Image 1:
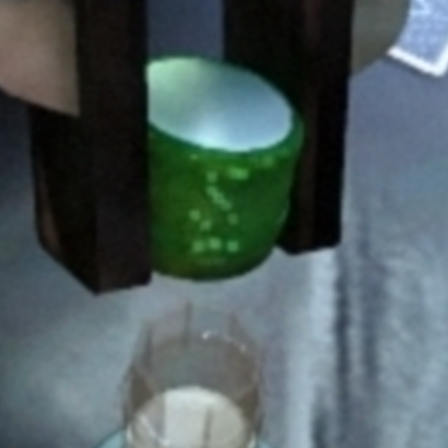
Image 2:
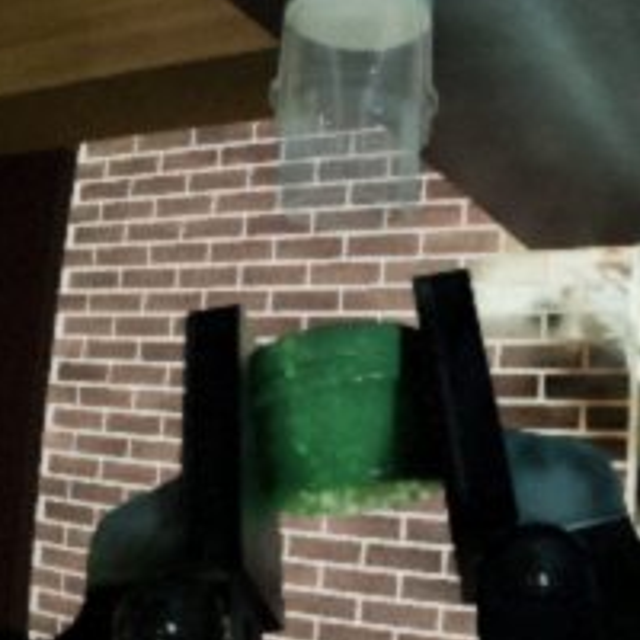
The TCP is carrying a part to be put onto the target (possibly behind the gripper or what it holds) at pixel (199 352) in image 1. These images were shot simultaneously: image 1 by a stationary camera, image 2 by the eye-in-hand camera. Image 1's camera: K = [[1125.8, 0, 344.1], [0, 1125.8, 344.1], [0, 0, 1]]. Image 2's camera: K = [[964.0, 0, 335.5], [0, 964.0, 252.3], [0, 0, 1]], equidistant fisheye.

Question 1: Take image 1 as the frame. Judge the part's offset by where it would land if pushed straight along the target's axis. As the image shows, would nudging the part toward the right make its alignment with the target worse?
No

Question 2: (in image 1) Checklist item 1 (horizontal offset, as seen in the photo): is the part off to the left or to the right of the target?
Left

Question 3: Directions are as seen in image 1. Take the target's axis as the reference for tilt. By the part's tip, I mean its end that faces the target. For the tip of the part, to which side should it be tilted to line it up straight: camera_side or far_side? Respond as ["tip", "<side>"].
["tip", "far_side"]

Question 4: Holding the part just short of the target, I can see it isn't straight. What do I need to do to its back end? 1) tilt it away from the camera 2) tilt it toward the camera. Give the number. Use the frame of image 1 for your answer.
2

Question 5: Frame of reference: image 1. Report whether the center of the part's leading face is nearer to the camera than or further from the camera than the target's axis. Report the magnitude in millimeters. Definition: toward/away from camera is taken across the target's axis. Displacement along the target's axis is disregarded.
Further, 7.9 mm

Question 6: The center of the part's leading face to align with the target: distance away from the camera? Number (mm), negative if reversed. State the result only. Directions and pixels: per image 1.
-7.9

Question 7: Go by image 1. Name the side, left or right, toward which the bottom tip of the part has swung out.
left

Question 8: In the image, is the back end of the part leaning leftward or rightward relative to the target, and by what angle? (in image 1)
Rightward, 6°
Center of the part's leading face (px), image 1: (187, 222)
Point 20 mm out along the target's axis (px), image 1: (206, 278)
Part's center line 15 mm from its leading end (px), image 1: (206, 133)
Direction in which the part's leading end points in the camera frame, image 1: [-0.26, 0.71, 0.66]
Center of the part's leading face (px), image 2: (337, 355)
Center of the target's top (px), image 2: (346, 213)
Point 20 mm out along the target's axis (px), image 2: (338, 349)
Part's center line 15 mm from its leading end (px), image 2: (353, 464)
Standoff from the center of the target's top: 21.8 mm
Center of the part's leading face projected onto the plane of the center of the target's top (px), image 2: (346, 196)
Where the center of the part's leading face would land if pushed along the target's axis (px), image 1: (181, 308)

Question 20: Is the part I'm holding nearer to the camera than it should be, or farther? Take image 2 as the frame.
It's nearer than it should be.

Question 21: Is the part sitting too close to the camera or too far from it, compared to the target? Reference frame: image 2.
Too close

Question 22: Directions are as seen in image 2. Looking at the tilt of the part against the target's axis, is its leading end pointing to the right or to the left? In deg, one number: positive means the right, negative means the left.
-11

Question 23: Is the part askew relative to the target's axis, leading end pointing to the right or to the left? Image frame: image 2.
Left
